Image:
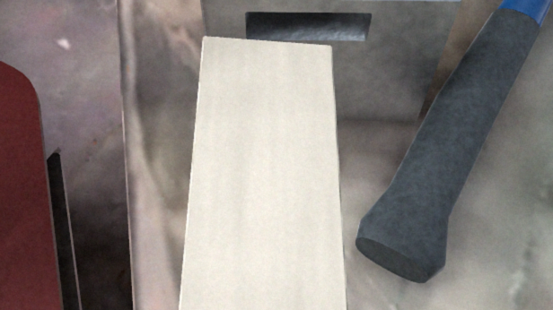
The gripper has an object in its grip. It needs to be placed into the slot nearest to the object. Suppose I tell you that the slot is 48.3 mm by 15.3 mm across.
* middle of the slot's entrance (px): (307, 26)
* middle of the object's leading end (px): (266, 51)
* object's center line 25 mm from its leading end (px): (266, 108)
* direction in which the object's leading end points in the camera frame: [-0.01, -0.86, 0.52]
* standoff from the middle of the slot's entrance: 21.4 mm
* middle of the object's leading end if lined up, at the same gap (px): (309, 69)
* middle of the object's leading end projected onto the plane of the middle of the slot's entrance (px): (266, 8)
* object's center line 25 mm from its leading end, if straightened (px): (266, 108)
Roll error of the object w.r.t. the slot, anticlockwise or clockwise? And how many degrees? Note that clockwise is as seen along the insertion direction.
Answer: 5° clockwise
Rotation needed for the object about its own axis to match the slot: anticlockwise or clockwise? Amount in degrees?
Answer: 5° anticlockwise
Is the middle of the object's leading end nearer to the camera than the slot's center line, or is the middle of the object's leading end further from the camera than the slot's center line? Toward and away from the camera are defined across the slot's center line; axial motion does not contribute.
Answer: nearer
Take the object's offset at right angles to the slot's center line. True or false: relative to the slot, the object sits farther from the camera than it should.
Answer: False
